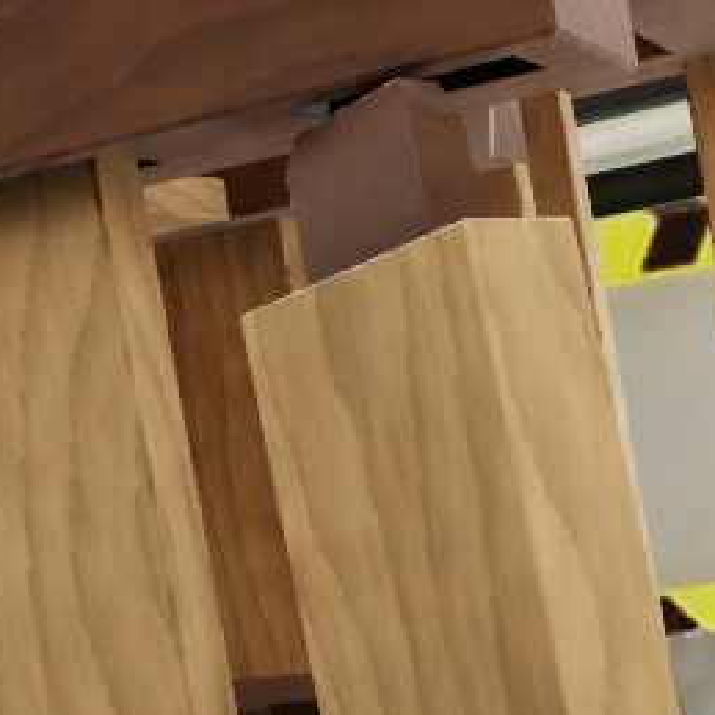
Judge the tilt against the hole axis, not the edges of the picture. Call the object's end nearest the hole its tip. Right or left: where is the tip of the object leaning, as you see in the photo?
left
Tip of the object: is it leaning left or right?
Left.
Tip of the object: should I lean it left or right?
Right.
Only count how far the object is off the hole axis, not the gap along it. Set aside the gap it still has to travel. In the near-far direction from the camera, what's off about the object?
It's too near the camera.
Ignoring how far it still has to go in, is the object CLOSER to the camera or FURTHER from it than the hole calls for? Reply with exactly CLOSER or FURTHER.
CLOSER
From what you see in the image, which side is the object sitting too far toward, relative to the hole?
The left
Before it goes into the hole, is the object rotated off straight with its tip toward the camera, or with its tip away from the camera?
It's rotated with its tip away from the camera.
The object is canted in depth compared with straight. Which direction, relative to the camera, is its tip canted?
Away from the camera
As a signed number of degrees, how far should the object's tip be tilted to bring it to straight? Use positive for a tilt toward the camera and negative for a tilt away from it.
+6.4°
